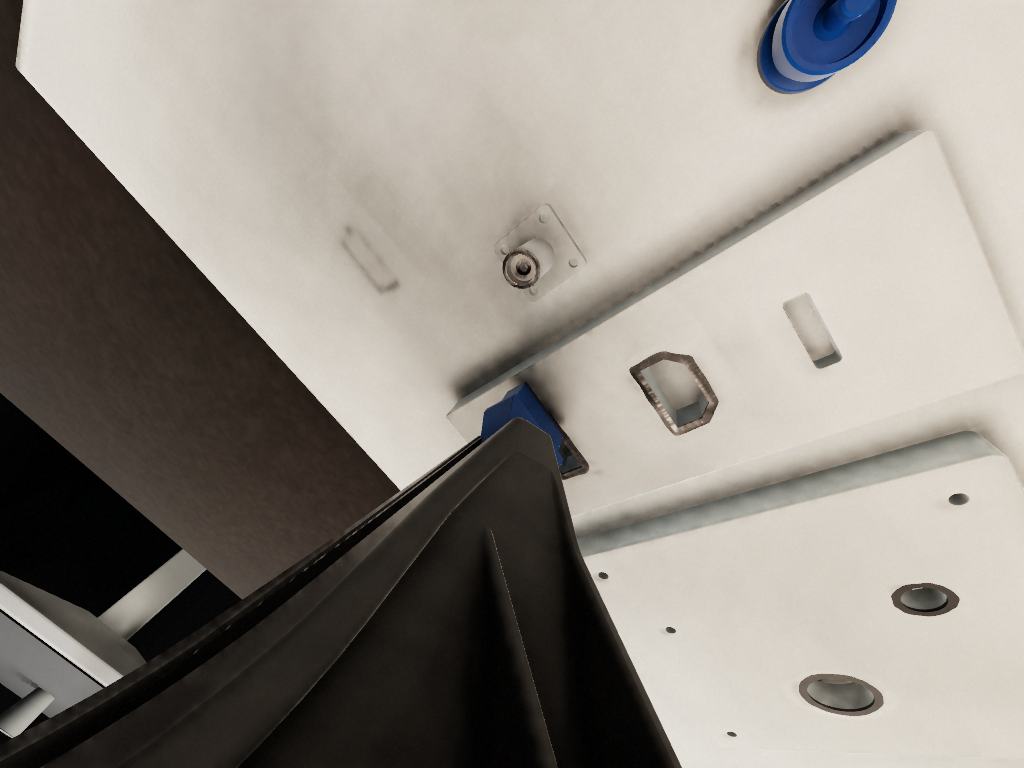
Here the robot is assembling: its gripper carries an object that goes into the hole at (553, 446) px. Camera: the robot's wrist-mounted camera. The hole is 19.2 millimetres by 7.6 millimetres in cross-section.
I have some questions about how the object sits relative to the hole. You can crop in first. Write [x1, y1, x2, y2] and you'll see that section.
[420, 270, 690, 540]
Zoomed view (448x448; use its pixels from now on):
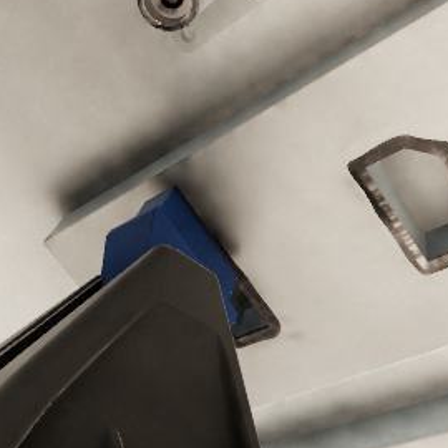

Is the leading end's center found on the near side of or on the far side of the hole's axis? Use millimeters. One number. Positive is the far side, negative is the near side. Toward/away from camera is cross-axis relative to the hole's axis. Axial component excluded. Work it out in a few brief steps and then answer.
Leading end at [192, 237], hole at [221, 293]
Gap along the axis ≈ 2.5 mm
Pushed straight in, it lands at [196, 229]
Its miss has a component of 48.9 px to the near side
Scale that way ≈ 4.73 px/mm
Offset = 48.9 / 4.73 = 10.3 mm
Final answer: -10.3

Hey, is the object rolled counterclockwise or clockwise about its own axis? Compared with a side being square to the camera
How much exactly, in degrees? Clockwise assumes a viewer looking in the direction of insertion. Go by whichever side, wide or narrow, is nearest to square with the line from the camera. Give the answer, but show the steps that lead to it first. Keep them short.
Across its leading end, its midline runs from [160, 193] to [223, 279]
Square to the camera, that would run from [143, 211] to [242, 263]
So it's rolled about 31° clockwise
Final answer: clockwise, 31°

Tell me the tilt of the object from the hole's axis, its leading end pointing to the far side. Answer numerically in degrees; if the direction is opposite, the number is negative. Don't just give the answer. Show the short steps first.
If it were straight, the object would be seen about 35° from end-on
It's seen about 35° from end-on
Its back end leans 35 - 35 = 0°
Final answer: 0

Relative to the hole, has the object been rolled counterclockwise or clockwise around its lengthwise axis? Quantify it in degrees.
clockwise, 1°

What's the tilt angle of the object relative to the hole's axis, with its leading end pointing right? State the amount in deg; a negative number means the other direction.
+1

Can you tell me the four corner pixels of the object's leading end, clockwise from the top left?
[145, 201], [175, 184], [239, 272], [208, 286]

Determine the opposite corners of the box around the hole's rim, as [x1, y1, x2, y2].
[171, 242, 270, 340]

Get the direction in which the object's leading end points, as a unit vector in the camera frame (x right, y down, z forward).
[0.32, -0.45, 0.83]

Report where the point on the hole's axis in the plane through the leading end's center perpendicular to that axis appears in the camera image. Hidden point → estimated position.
[217, 301]
